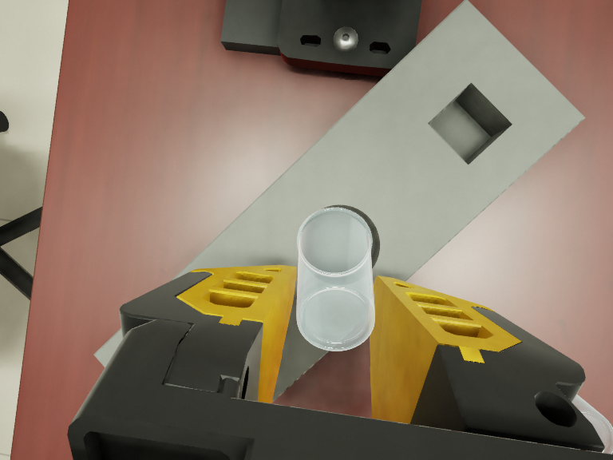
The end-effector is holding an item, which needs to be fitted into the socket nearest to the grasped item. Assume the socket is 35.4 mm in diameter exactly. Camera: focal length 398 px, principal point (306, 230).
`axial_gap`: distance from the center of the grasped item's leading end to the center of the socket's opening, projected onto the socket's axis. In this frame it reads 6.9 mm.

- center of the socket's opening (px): (339, 244)
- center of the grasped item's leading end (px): (334, 242)
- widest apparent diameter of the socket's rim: 81 px
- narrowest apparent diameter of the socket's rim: 80 px
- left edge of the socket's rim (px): (299, 244)
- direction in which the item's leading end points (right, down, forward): [0.06, -0.39, 0.92]
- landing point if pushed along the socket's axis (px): (334, 241)
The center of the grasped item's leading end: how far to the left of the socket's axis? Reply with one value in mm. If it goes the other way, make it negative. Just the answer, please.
2.2
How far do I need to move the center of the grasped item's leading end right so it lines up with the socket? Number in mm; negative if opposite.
2.2
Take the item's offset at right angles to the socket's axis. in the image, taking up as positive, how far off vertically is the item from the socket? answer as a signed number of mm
+1.5 mm
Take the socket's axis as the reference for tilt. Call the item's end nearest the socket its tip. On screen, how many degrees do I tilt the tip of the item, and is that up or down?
23°, down
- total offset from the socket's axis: 2.6 mm
